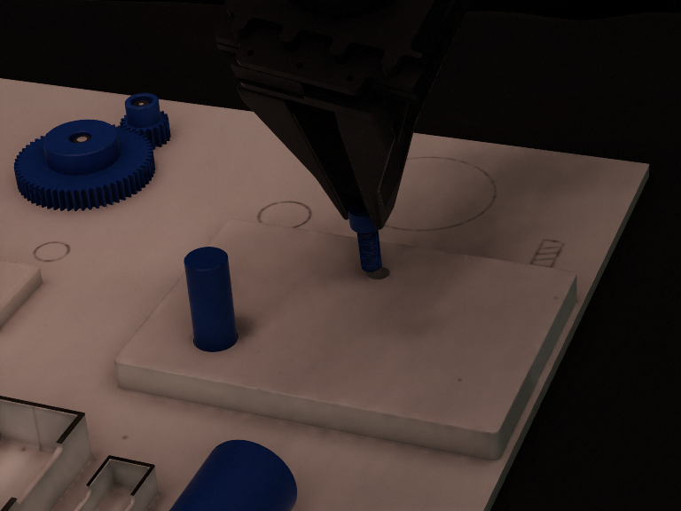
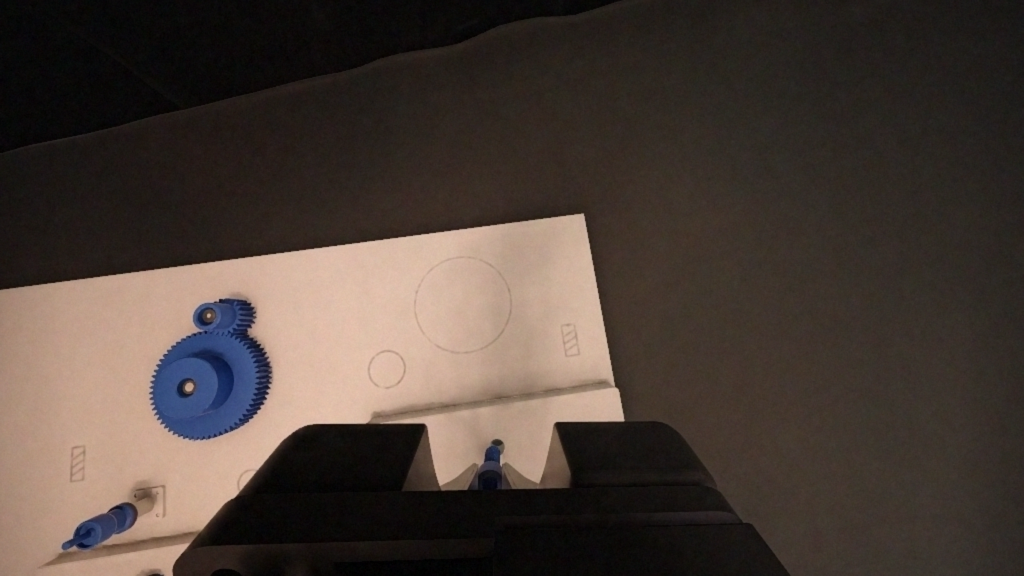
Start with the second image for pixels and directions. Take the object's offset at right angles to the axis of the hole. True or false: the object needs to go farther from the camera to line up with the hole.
False
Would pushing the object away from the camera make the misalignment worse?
Yes
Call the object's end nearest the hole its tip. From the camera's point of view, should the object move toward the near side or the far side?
Toward the near side.
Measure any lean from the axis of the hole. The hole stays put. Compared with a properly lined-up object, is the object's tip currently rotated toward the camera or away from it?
The tip is rotated 4° toward the camera.
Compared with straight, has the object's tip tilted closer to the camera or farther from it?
Closer to the camera.
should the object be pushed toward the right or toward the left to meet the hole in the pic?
toward the right
